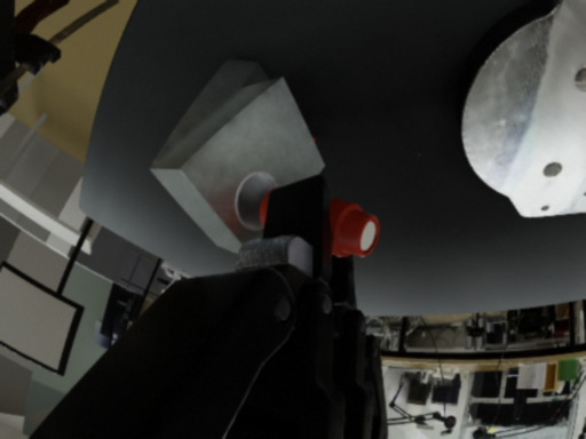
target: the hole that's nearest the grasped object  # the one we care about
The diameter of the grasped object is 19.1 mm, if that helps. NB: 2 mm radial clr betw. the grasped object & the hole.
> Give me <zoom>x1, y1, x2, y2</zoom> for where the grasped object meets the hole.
<zoom>210, 120, 410, 320</zoom>
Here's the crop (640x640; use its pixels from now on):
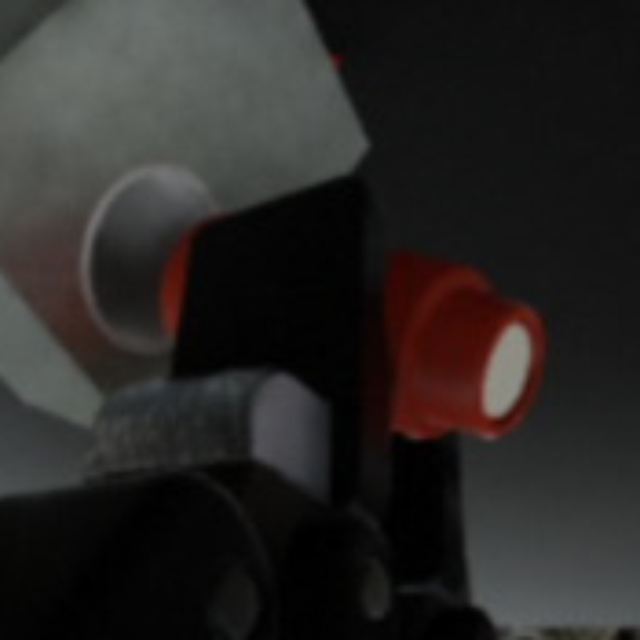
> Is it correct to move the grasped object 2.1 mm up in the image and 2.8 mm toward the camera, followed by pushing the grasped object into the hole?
Not yet. Swing the grasped object's rear end 3.7° up in the image and 2.4° away from the camera, pivoting on its leading end. Then make that move, and slide it straight in.
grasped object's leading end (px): (215, 285)
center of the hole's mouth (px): (157, 259)
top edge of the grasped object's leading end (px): (231, 213)
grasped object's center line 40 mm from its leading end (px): (479, 363)
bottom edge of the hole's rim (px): (142, 344)
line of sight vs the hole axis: 42.3°
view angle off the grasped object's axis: 44.0°
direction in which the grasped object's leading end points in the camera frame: [-0.71, -0.22, 0.67]
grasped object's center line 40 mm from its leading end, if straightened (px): (492, 339)
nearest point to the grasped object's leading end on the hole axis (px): (202, 267)
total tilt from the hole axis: 4.4°
